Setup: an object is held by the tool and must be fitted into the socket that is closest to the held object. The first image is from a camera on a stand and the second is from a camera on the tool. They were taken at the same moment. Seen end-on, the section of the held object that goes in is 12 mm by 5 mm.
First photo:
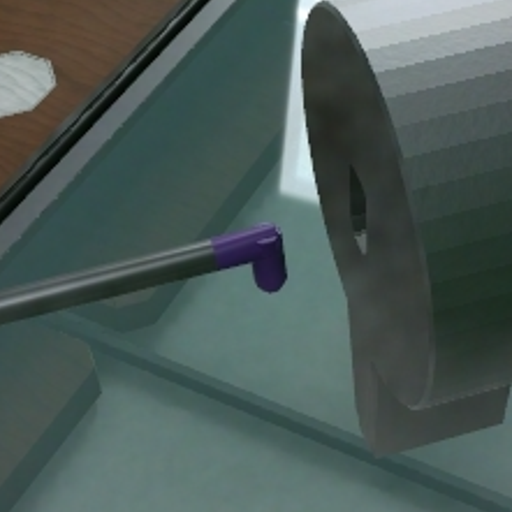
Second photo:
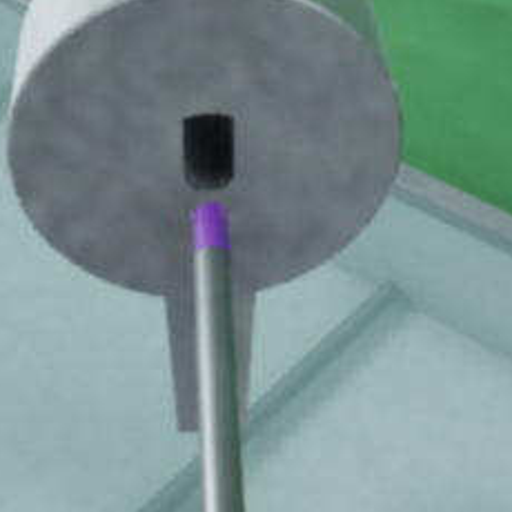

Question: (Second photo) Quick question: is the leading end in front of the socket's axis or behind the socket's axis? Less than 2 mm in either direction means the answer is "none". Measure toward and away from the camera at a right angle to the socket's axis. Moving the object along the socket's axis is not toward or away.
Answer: Behind

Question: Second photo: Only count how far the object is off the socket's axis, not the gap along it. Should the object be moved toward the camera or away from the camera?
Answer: toward the camera

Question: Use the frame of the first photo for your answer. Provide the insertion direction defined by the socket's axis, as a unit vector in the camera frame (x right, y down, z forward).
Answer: [0.96, -0.25, 0.13]

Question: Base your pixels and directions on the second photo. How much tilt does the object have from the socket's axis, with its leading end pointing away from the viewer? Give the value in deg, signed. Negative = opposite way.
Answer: -0.4

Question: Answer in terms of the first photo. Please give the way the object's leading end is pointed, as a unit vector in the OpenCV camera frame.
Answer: [0.96, -0.25, 0.12]

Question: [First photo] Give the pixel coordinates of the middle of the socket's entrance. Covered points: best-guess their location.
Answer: (358,211)

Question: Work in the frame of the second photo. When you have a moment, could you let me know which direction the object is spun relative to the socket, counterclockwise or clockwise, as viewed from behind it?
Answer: Counterclockwise

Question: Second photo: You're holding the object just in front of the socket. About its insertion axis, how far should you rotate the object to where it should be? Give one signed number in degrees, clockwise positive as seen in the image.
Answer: +5.3°

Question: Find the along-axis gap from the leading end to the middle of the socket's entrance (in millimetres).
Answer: 12.2 mm

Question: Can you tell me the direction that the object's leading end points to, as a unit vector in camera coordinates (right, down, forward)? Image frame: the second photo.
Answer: [-0.11, -0.49, 0.86]

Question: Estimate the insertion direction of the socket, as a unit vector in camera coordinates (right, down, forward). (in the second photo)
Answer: [-0.12, -0.49, 0.87]

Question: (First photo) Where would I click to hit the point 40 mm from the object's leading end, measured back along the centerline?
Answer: (26,319)

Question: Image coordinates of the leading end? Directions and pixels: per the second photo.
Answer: (212,230)

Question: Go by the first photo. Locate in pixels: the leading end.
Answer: (283,255)

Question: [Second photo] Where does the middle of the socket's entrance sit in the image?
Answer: (208,152)

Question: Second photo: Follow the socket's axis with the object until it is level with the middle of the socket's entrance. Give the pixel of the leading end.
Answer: (209,180)

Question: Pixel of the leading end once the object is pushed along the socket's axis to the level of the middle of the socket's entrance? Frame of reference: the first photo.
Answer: (358,236)

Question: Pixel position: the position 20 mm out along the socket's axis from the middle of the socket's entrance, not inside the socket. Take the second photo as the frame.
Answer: (213,236)

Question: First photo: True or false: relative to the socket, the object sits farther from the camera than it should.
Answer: True

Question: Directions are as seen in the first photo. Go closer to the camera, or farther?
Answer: Closer.
